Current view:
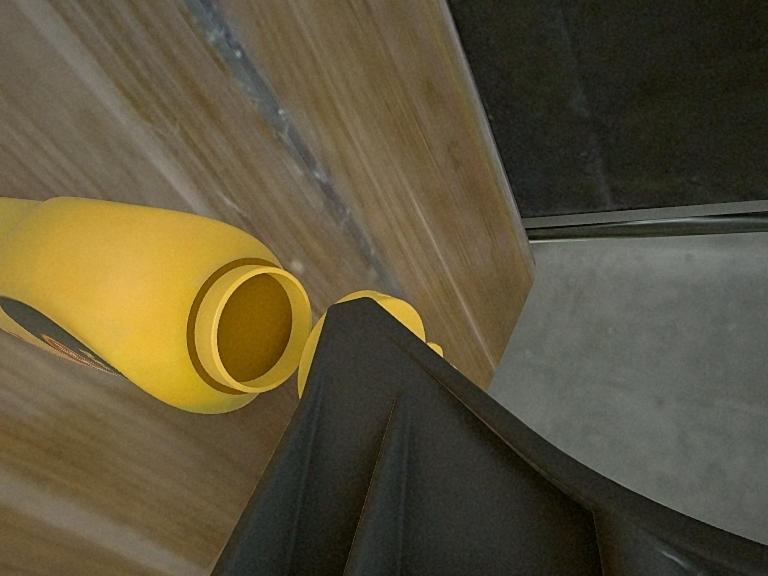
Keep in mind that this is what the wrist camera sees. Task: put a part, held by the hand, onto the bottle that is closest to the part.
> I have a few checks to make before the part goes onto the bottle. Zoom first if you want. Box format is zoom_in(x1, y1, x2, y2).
zoom_in(120, 220, 430, 530)
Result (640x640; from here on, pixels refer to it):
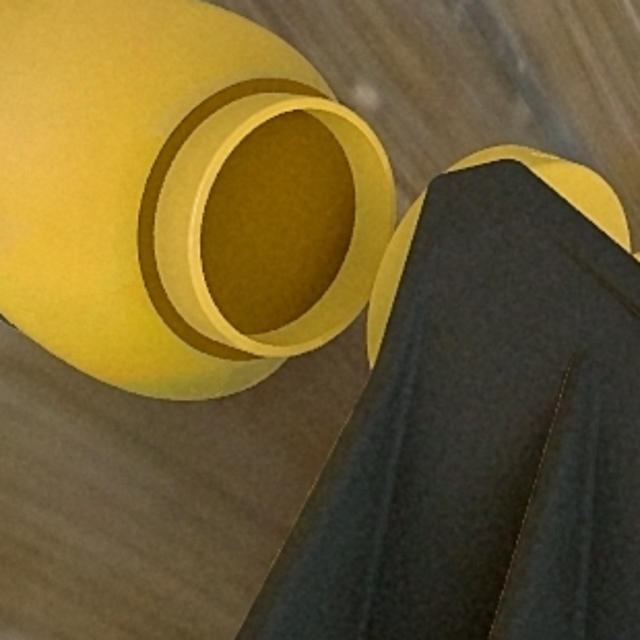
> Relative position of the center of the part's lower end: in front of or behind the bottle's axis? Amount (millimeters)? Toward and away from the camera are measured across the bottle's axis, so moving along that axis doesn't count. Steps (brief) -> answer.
Leading end at (483, 287), bottle at (303, 227)
Gap along the axis ≈ 20.2 mm
Pushed straight on, it lands at (380, 263)
Its miss has a component of 83.5 px away from the viewer
Scale that way ≈ 5.19 px/mm
Offset = 83.5 / 5.19 = 16.1 mm
Answer: Behind, 16.1 mm
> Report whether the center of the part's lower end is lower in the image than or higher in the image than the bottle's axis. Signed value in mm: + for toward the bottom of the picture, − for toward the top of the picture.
2.5
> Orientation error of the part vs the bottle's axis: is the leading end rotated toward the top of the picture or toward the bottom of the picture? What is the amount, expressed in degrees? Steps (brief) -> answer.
Leading end at (483, 287)
10 mm back along its center line: (536, 312)
If it were straight, that would be at (540, 301)
The difference has a component of 11.8 px toward the bottom of the picture
At about 7.72 px/mm, that's 11.8 / 7.72 = 1.5 mm
Its rear end leans asin(1.5 / 10) = 9° that way, so its leading end points toward the top of the picture
Answer: Up, 9°
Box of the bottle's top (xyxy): [188, 96, 398, 357]
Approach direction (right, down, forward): [-0.79, -0.10, 0.61]
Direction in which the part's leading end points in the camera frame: [-0.73, -0.24, 0.64]
